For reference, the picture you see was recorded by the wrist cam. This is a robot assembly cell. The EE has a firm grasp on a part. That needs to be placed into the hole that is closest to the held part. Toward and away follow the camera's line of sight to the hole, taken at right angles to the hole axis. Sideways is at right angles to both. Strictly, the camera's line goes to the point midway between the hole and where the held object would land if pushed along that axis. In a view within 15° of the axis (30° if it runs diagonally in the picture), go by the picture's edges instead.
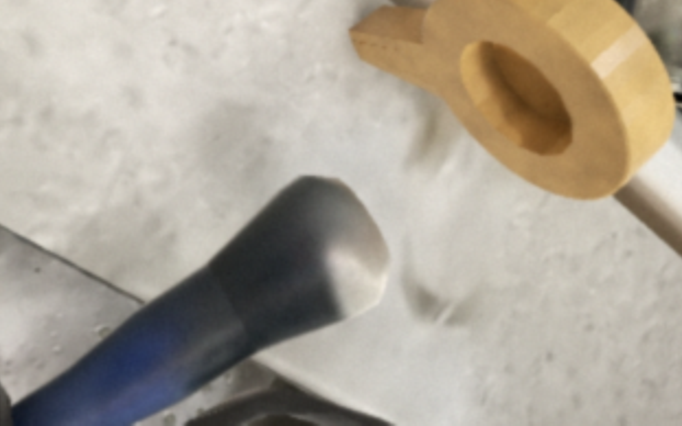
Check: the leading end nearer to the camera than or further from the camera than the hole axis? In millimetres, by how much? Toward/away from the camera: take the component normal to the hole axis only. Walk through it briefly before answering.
Leading end at (360, 223), hole at (512, 99)
Gap along the axis ≈ 57.8 mm
Pushed straight in, it lands at (502, 103)
Its miss has a component of 10.1 px further from the camera
Scale that way ≈ 1.73 px/mm
Offset = 10.1 / 1.73 = 5.8 mm
Answer: 5.8 mm further
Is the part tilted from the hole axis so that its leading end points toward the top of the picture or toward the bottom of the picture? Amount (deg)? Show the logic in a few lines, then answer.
Leading end at (360, 223)
50 mm back along its center line: (201, 325)
If it were straight, that would be at (214, 345)
The difference has a component of 24.4 px toward the top of the picture
At about 4.02 px/mm, that's 24.4 / 4.02 = 6.1 mm
Its tail end leans asin(6.1 / 50) = 7° that way, so its leading end points toward the bottom of the picture
Answer: 7° down
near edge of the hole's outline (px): (543, 73)
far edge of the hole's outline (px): (487, 120)
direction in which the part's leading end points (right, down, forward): [0.85, -0.47, 0.25]
